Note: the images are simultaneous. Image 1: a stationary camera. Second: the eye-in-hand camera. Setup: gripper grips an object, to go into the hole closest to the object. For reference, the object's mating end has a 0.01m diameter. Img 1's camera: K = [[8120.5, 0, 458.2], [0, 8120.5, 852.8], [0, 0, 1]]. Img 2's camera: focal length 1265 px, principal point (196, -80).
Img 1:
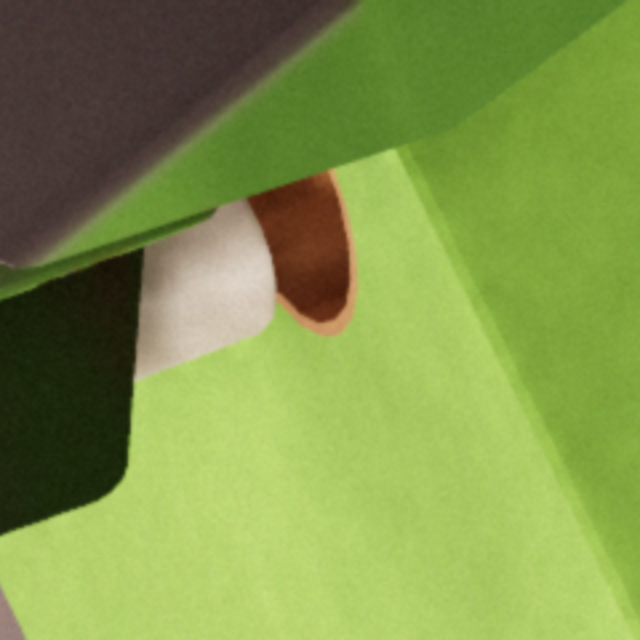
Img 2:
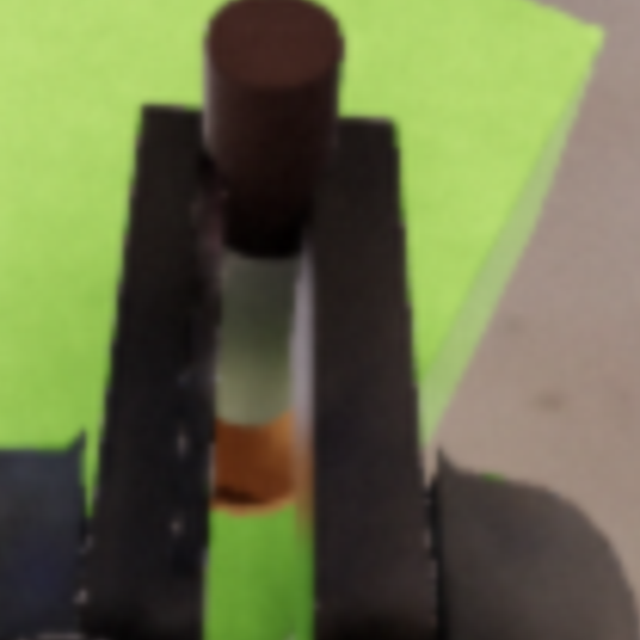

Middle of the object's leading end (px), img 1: (235, 245)
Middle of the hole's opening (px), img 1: (281, 191)
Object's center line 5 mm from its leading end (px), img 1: (157, 275)
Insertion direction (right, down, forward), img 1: [0.86, -0.35, 0.36]
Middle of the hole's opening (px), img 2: (241, 424)
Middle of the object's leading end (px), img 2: (246, 378)
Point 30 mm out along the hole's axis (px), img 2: (273, 219)
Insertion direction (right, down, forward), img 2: [-0.06, 0.77, 0.63]
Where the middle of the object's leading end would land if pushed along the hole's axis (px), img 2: (244, 394)
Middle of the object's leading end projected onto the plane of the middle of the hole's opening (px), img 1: (279, 229)
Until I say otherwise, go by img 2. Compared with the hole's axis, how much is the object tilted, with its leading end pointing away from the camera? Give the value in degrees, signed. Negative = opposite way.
+1
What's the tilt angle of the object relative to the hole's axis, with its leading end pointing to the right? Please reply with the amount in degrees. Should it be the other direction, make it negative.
+1
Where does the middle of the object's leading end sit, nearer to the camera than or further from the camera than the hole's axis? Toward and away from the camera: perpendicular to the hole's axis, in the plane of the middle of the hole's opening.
Further
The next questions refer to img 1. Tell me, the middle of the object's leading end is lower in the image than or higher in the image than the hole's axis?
Lower
